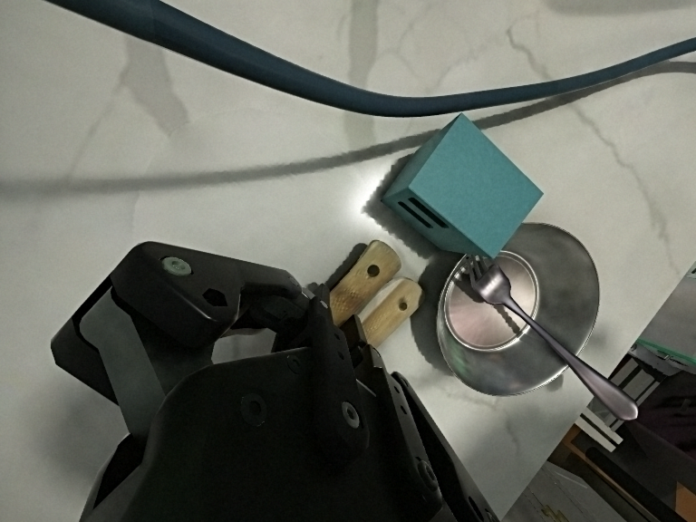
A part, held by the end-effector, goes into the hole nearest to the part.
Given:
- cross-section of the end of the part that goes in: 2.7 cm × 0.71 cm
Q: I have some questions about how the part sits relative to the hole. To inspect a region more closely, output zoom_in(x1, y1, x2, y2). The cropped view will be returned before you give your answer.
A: zoom_in(300, 170, 510, 380)
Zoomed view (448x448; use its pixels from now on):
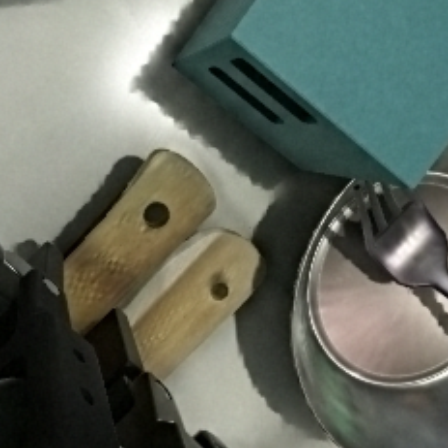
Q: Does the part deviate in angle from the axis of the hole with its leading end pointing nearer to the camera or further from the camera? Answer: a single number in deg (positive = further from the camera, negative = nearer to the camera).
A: 0
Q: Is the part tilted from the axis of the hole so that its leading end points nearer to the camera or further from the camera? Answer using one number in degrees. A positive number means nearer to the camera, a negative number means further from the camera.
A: 0
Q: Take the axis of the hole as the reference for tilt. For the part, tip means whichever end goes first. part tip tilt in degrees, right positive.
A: 8
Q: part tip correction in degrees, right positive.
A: -8
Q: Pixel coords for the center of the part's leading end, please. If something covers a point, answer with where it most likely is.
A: (196, 167)
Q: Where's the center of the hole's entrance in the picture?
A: (246, 96)
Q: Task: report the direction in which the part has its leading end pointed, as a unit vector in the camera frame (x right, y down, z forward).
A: [0.69, -0.72, -0.08]
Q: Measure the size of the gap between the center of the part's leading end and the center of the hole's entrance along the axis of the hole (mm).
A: 26.0 mm
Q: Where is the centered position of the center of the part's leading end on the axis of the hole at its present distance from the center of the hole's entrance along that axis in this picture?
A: (195, 166)
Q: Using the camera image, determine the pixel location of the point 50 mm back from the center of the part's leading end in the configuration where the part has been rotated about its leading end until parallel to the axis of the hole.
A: (103, 296)
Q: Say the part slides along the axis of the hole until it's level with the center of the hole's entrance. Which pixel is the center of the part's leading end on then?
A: (245, 99)
